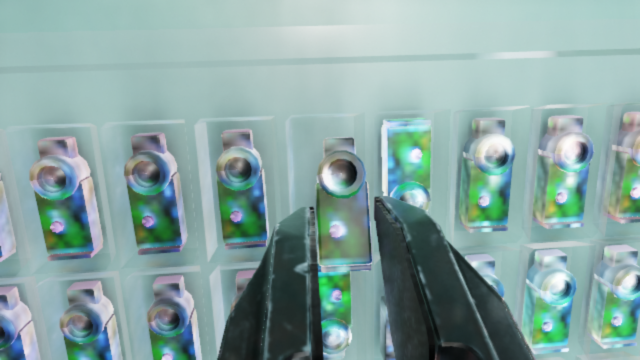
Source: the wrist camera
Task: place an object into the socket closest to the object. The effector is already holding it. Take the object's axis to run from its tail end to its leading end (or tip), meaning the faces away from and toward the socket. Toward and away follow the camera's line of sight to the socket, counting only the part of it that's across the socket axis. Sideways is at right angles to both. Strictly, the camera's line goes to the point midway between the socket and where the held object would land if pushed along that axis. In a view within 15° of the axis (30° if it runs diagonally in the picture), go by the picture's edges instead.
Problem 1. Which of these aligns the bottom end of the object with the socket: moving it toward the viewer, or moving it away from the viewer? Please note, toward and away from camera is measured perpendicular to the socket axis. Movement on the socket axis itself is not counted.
toward
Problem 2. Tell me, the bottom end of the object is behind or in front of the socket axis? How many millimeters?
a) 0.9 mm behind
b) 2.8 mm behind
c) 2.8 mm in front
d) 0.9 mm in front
b
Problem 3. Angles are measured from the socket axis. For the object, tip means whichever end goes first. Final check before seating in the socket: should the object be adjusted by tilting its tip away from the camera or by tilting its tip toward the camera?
It should be adjusted by tilting its tip 22° toward the camera.
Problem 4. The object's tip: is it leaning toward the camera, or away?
away
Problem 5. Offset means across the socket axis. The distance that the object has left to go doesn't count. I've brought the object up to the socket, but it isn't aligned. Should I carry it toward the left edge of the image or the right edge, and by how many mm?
The left edge, 1.5 mm
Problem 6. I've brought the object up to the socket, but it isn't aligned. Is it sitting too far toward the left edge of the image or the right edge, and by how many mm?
The right edge, 1.5 mm
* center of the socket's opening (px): [327, 187]
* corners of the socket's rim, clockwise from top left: [285, 115], [365, 112], [365, 252], [292, 257]
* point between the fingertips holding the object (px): [342, 206]
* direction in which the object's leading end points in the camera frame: [-0.01, 0.15, 0.99]
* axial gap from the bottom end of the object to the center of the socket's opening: 10.4 mm
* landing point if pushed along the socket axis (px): [336, 193]
